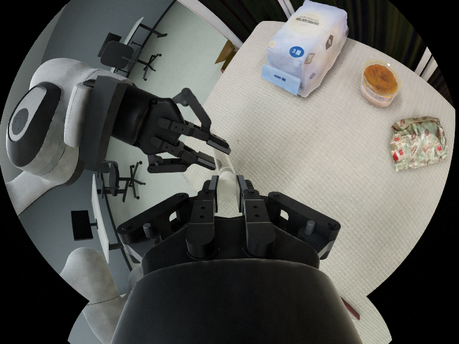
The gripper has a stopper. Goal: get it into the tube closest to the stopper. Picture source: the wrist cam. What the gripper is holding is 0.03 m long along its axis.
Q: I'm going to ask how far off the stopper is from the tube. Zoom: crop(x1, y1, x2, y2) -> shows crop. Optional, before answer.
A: crop(180, 120, 280, 220)
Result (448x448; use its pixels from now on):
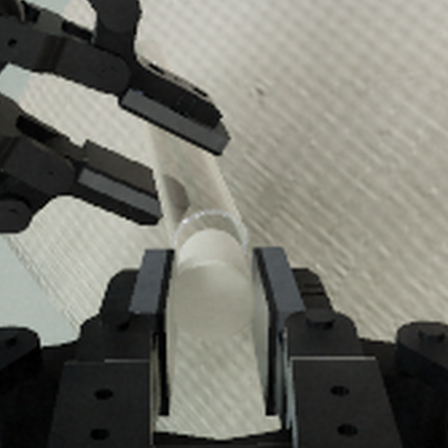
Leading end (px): (211, 258)
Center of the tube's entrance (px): (210, 245)
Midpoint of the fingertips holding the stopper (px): (215, 300)
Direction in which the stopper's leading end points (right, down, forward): [-0.03, -0.30, 0.95]
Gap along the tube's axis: 3.9 mm
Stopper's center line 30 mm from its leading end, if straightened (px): (233, 325)
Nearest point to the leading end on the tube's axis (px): (213, 252)
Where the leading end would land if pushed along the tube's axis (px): (209, 250)
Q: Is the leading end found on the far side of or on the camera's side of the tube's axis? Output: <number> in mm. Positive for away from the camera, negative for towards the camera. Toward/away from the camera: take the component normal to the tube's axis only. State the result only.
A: 1.4
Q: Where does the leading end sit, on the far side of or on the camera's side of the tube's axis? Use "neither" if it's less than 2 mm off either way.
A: neither
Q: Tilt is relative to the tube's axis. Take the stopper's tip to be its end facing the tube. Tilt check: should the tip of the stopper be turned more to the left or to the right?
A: left
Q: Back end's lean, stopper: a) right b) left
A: b
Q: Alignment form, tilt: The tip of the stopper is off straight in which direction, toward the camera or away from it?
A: The tip is off straight by 13.4° away from the camera.
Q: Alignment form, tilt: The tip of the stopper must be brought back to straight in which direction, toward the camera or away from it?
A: The tip must be brought back 13.4° toward the camera.
